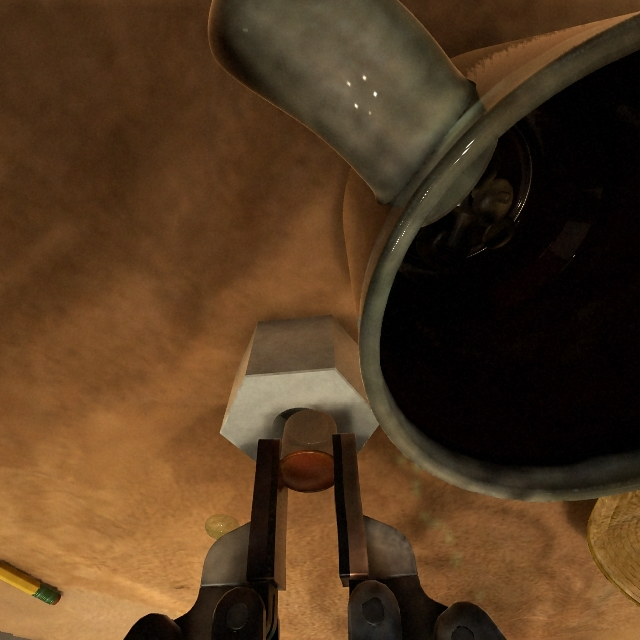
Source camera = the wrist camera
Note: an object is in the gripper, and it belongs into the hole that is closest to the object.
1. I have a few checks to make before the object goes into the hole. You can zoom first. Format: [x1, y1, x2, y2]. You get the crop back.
[220, 350, 370, 500]
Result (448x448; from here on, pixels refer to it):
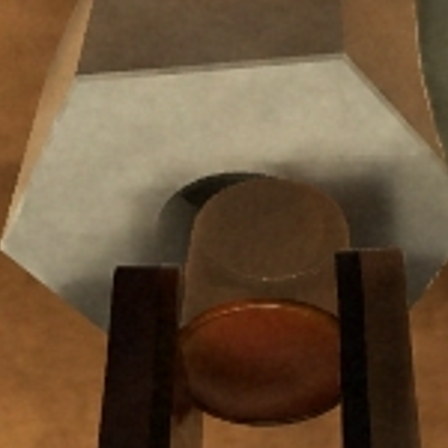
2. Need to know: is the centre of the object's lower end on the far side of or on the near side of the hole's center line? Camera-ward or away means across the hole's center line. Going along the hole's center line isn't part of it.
Near side
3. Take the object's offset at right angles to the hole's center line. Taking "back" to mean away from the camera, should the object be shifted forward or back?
back
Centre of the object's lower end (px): (270, 229)
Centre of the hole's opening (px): (239, 232)
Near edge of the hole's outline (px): (241, 170)
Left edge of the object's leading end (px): (191, 226)
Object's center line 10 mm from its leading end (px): (268, 299)
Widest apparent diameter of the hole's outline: 167 px
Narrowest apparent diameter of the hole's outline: 116 px
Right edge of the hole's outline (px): (324, 234)
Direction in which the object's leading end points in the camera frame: [0.00, -0.54, 0.84]
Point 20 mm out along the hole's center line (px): (232, 379)
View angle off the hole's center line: 48 deg
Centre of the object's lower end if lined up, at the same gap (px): (239, 243)
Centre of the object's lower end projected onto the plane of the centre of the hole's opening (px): (270, 218)
